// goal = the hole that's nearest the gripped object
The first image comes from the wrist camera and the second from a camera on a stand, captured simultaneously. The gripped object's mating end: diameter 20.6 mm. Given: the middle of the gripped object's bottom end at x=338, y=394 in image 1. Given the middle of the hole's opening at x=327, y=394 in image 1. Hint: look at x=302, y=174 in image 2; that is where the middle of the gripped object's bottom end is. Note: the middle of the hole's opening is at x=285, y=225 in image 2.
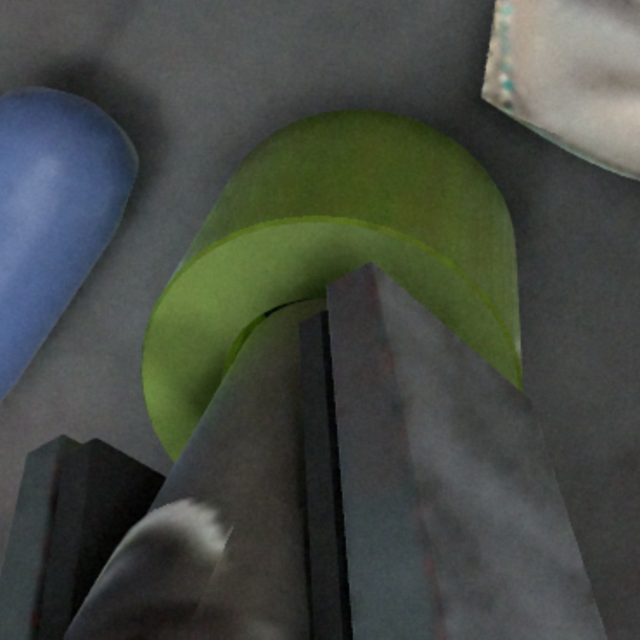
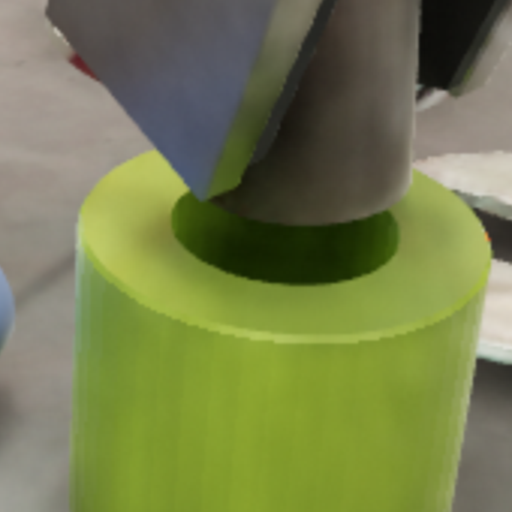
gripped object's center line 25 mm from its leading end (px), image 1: x=268, y=578
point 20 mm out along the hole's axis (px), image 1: x=293, y=533
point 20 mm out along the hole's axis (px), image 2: x=305, y=26
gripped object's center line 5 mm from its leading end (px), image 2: x=303, y=126
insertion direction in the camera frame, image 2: [-0.07, 0.88, 0.46]
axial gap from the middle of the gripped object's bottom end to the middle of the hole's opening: 4 mm
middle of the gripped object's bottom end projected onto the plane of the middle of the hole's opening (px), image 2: x=298, y=211
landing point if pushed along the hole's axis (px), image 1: x=343, y=371

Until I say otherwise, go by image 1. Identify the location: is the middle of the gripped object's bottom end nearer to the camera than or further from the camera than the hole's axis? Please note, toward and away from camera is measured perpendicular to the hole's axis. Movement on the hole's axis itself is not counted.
nearer

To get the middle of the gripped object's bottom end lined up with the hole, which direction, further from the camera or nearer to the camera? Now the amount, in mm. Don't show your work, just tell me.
further, 3 mm

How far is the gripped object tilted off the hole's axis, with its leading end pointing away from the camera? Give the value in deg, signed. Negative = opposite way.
1

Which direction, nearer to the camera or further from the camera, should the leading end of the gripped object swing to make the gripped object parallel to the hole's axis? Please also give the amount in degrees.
nearer, 1 deg

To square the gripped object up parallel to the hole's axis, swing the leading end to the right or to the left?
left
